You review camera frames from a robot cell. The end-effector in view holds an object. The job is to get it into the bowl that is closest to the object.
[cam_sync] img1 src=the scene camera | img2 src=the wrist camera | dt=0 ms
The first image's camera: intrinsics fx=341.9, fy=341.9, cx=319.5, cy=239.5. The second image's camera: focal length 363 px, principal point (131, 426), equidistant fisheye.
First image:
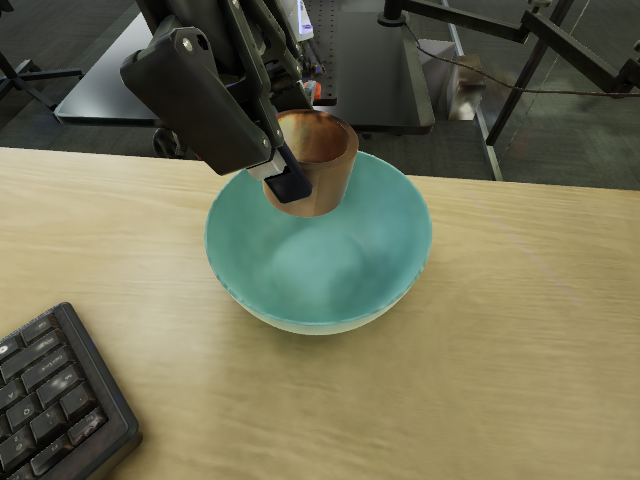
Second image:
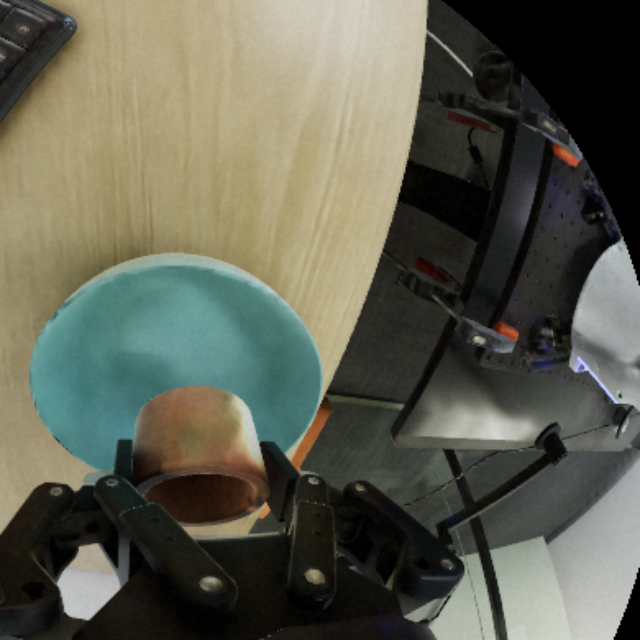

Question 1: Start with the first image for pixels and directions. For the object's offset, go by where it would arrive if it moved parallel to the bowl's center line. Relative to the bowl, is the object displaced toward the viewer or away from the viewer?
Away from the viewer

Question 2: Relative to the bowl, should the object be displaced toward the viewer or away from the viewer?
Toward the viewer

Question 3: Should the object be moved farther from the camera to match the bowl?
No

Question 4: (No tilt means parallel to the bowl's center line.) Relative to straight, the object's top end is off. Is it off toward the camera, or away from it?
away

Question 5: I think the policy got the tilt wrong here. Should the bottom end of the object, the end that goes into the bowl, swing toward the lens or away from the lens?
away

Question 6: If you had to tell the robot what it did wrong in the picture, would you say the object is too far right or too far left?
I'd say it's too far left.

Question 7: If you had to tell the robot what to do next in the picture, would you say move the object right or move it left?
I'd say move it right.

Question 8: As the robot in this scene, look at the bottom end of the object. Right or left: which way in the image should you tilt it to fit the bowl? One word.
right

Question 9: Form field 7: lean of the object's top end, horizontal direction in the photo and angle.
Right, 6°

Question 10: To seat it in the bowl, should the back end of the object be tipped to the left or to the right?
left
